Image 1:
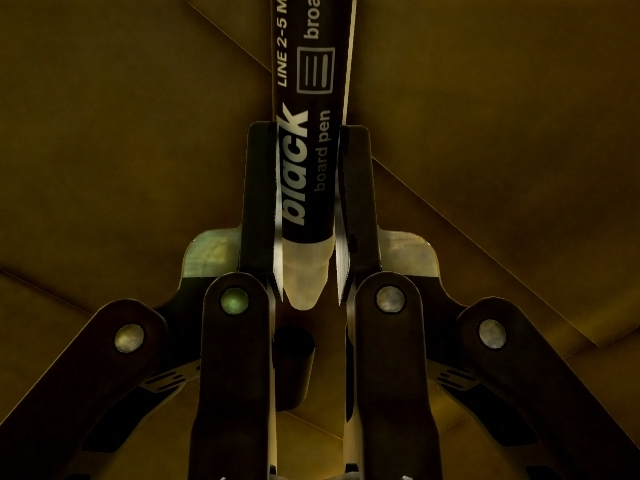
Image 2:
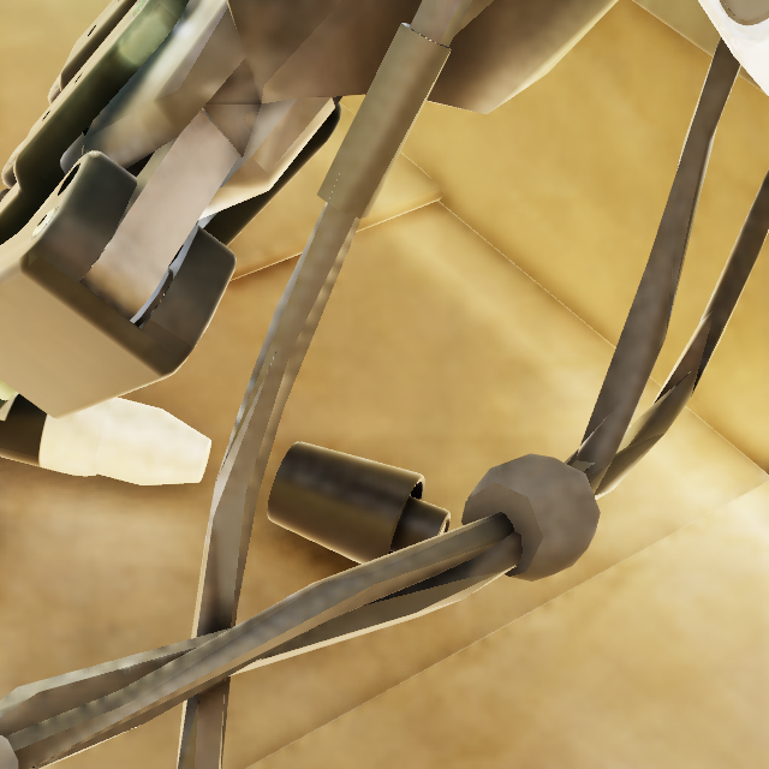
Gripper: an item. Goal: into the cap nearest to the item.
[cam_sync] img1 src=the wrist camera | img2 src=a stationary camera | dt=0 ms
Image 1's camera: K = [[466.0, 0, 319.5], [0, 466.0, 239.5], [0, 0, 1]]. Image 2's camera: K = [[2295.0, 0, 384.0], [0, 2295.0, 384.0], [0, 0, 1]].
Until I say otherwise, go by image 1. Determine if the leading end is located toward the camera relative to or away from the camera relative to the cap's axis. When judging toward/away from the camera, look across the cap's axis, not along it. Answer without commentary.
Away

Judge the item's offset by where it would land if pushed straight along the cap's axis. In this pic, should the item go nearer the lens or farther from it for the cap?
Nearer

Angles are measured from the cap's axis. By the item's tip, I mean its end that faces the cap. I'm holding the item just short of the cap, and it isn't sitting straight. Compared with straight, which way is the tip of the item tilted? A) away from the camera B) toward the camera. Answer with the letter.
A

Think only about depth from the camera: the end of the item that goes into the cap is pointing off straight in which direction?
Away from the camera

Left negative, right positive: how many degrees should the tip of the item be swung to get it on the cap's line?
-10°

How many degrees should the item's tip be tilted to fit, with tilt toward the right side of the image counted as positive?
-10°
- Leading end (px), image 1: [302, 301]
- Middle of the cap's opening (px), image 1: [292, 342]
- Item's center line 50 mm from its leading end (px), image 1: [308, 155]
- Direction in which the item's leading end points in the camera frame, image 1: [-0.05, 0.82, 0.57]
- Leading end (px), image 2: [205, 461]
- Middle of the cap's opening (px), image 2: [285, 481]
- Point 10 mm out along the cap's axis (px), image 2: [234, 462]
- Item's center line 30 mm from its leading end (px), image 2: [46, 419]
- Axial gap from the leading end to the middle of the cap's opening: 16 mm
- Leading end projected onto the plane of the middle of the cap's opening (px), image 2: [284, 490]
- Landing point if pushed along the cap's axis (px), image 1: [293, 337]
